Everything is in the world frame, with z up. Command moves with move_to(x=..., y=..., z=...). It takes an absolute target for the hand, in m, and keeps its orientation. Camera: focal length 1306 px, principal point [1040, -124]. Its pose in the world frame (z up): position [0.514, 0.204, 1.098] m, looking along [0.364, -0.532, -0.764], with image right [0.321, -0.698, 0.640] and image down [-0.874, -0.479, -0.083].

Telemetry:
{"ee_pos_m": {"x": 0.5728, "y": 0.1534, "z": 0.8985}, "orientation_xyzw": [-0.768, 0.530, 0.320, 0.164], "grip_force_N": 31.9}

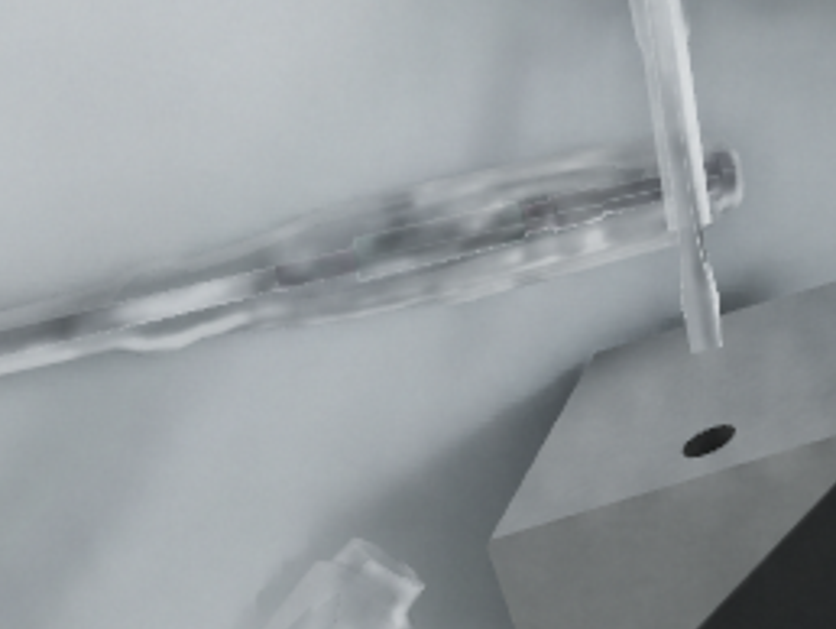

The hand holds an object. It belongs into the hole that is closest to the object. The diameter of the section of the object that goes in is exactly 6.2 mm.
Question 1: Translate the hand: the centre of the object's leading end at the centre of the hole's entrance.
move_to(x=0.5623, y=0.1501, z=0.9026)
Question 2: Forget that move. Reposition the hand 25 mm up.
move_to(x=0.5728, y=0.1534, z=0.9235)
